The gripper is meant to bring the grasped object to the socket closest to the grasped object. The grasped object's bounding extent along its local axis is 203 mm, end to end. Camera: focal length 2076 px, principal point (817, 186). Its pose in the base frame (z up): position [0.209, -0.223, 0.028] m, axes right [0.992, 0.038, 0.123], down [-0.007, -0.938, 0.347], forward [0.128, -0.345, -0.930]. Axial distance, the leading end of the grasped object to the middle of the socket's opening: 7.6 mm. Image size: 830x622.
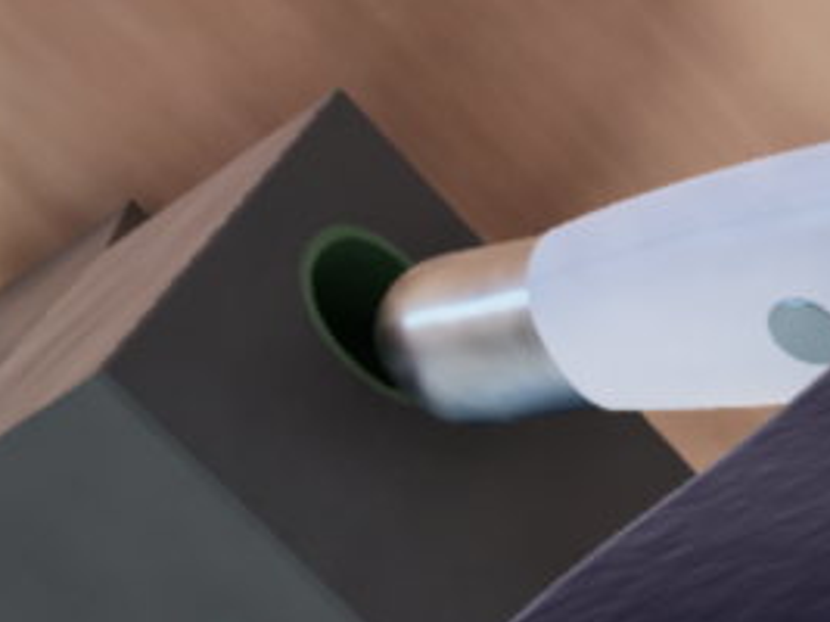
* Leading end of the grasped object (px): (398, 353)
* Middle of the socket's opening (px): (382, 316)
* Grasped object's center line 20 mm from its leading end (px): (616, 310)
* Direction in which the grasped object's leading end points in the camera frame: [-0.82, 0.18, 0.54]
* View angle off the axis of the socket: 47 degrees
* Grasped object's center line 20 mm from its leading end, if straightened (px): (595, 239)
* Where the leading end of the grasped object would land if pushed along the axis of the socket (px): (331, 392)
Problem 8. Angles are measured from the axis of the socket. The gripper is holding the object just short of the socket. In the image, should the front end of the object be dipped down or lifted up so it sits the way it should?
down
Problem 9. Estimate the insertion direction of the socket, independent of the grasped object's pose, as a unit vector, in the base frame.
[-0.68, -0.60, -0.43]
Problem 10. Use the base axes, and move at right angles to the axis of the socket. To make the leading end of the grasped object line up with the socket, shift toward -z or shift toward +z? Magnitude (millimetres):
-z, 8 mm
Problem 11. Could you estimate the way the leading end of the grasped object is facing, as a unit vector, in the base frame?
[-0.75, -0.39, -0.54]
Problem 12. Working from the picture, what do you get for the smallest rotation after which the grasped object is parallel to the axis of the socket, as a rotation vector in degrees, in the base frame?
[-9, 3, 10]
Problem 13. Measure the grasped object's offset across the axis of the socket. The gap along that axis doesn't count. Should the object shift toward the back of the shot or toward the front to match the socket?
Toward the back
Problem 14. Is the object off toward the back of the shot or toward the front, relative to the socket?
Toward the front
